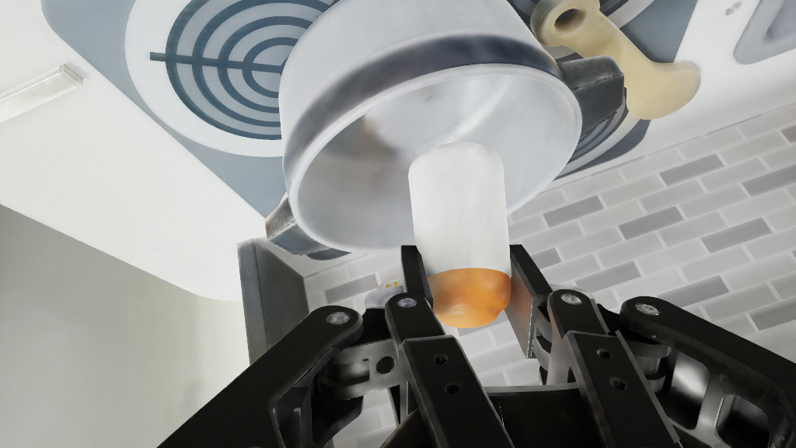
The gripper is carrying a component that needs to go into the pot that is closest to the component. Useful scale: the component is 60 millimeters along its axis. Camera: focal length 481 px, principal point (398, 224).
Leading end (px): (454, 165)
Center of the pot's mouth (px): (439, 183)
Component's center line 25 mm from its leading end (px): (460, 226)
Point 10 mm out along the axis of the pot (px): (446, 203)
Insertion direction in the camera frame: [-0.26, -0.85, 0.46]
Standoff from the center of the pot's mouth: 7.6 mm
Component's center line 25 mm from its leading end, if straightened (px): (477, 222)
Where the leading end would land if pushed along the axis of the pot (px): (448, 149)
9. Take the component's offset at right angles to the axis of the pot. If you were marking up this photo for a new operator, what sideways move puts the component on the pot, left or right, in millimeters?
Left, 8.1 mm
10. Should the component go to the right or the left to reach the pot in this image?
The left
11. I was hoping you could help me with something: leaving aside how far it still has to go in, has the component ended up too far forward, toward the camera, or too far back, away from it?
forward
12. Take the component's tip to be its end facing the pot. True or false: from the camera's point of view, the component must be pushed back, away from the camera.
True
